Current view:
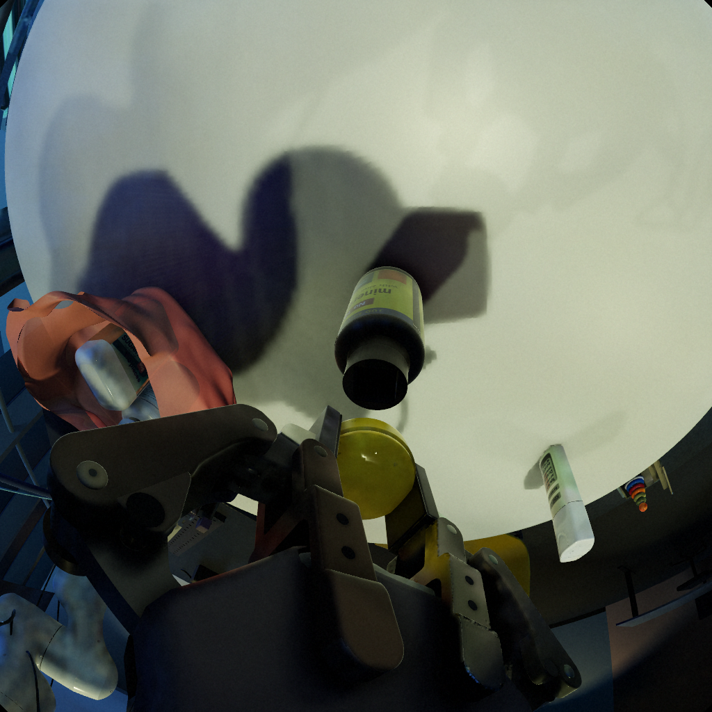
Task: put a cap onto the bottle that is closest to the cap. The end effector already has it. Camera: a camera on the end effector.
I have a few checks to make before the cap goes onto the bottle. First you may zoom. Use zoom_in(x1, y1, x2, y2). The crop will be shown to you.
zoom_in(260, 280, 490, 510)
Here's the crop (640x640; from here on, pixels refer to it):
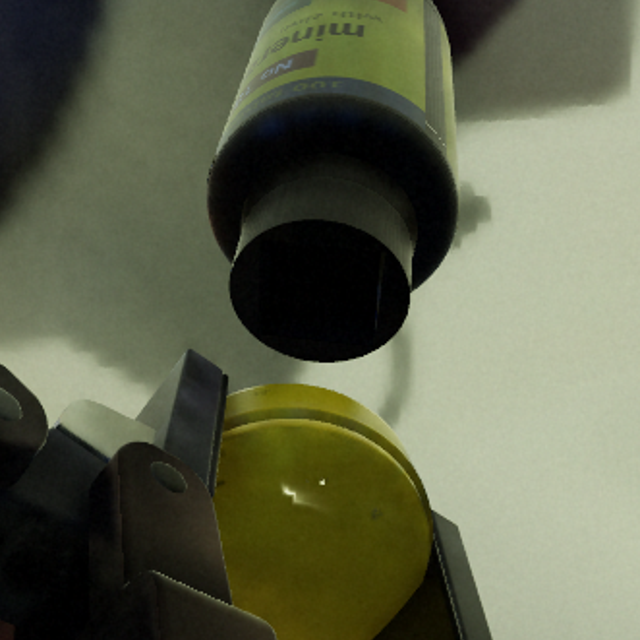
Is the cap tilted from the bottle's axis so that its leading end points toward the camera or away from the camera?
Away
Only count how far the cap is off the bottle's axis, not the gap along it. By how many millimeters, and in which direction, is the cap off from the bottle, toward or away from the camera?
10 mm away from the camera
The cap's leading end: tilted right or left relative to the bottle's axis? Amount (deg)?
Left, 6.1 degrees
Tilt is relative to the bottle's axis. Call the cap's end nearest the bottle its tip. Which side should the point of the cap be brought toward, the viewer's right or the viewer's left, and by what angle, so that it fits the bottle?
The viewer's right, 6.1°
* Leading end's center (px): (284, 508)
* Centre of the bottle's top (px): (318, 295)
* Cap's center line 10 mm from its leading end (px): (287, 540)
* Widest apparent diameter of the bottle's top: 183 px
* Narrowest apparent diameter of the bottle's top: 143 px
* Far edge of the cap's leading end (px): (271, 618)
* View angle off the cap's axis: 27.6 degrees
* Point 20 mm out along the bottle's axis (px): (305, 374)
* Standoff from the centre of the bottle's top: 39 mm
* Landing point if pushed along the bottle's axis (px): (313, 336)
